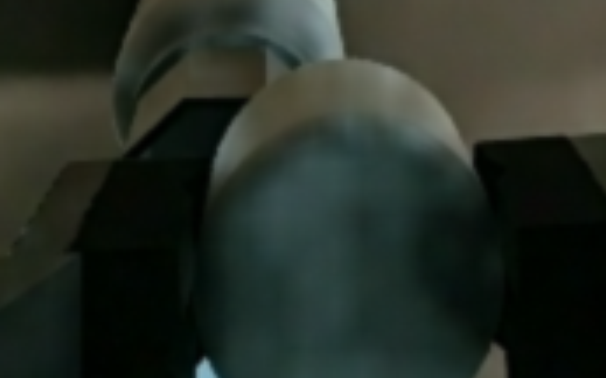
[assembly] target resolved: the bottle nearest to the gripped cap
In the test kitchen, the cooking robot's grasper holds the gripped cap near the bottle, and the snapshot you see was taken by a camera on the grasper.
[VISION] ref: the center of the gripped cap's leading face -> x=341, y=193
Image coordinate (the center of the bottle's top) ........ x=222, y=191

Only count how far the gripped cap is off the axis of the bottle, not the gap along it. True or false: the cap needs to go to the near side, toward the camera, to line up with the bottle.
False
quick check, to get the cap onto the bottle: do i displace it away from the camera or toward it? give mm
away from the camera, 0.8 mm
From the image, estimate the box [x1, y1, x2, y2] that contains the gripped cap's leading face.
[208, 56, 470, 334]
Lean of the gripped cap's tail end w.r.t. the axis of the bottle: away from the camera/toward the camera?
Toward
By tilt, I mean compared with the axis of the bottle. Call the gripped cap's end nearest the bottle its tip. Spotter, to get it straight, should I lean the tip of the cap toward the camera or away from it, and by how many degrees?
Toward the camera, 9°
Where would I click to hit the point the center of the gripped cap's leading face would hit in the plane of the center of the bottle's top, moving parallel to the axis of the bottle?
x=338, y=174
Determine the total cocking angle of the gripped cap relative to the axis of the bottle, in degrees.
9 degrees
